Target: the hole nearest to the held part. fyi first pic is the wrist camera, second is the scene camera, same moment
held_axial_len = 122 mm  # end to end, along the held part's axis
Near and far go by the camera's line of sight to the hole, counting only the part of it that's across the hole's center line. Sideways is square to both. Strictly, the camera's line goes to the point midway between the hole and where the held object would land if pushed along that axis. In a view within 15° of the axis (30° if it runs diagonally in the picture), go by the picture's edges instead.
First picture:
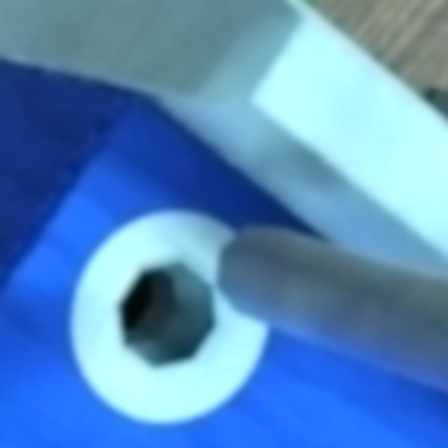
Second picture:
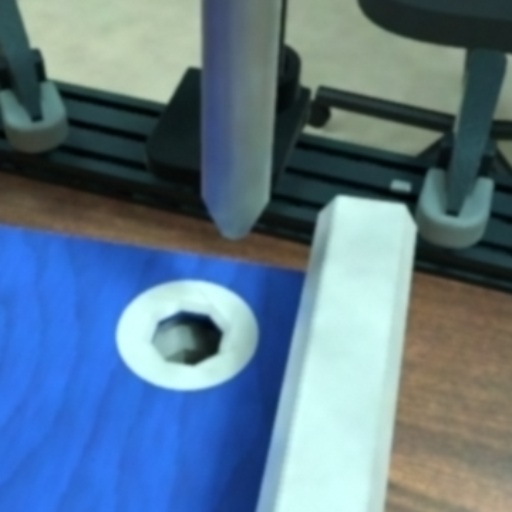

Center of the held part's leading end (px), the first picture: (234, 263)
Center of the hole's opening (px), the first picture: (172, 316)
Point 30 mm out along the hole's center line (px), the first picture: (326, 379)
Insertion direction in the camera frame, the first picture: [-0.47, -0.11, 0.88]
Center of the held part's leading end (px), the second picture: (234, 231)
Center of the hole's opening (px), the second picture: (187, 332)
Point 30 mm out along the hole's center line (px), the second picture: (180, 146)
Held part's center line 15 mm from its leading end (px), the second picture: (237, 124)
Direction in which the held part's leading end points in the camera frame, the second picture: [0.02, 0.65, 0.76]
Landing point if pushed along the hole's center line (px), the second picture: (232, 312)
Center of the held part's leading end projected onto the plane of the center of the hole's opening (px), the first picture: (164, 239)
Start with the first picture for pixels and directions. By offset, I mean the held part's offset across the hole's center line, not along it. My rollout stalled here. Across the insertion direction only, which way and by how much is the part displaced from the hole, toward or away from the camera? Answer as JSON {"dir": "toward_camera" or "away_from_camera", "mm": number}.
{"dir": "toward_camera", "mm": 3.2}
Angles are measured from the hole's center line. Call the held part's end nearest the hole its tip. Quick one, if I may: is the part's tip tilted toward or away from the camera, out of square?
Away
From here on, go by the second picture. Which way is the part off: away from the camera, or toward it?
away
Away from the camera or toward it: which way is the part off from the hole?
away
